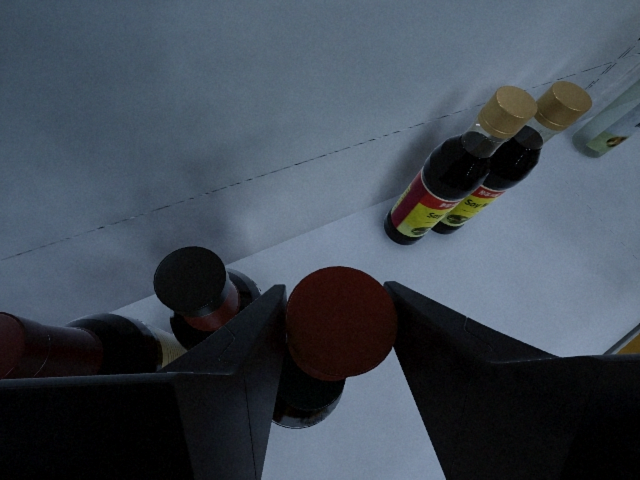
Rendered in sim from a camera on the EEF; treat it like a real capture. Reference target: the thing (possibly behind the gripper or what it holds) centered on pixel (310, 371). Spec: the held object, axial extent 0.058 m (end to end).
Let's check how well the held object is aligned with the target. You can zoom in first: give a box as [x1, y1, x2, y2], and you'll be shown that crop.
[220, 230, 450, 460]
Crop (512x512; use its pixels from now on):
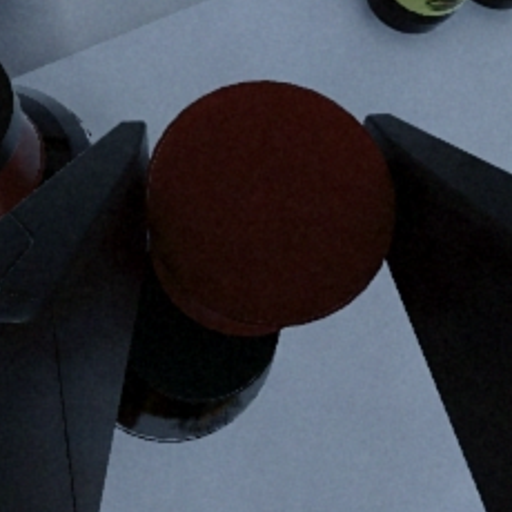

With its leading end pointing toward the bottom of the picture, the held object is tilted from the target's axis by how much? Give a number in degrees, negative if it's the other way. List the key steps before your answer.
Leading end at (243, 237)
50 mm back along its center line: (270, 206)
If it were straight, that would be at (304, 192)
The difference has a component of 14.9 px toward the bottom of the picture
At about 7.3 px/mm, that's 14.9 / 7.3 = 2.0 mm
Its back end leans asin(2.0 / 50) = 2° that way, so its leading end points toward the top of the picture
So: -2

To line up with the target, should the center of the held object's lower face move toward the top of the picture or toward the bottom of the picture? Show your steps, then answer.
Leading end at (243, 237), target at (200, 315)
Gap along the axis ≈ 5.4 mm
Pushed straight on, it lands at (239, 240)
Its miss has a component of 75.0 px toward the top of the picture
Scale that way ≈ 5.1 px/mm
Offset = 75.0 / 5.1 = 14.7 mm
So: Down

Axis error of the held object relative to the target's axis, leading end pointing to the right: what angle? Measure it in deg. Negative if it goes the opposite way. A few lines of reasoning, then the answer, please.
Leading end at (243, 237)
50 mm back along its center line: (270, 206)
If it were straight, that would be at (304, 192)
The difference has a component of 34.1 px to the left
At about 7.01 px/mm, that's 34.1 / 7.01 = 4.9 mm
Its back end leans asin(4.9 / 50) = 6° that way, so its leading end points to the right
So: 6
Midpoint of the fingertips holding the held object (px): (243, 148)
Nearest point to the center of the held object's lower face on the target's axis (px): (204, 314)
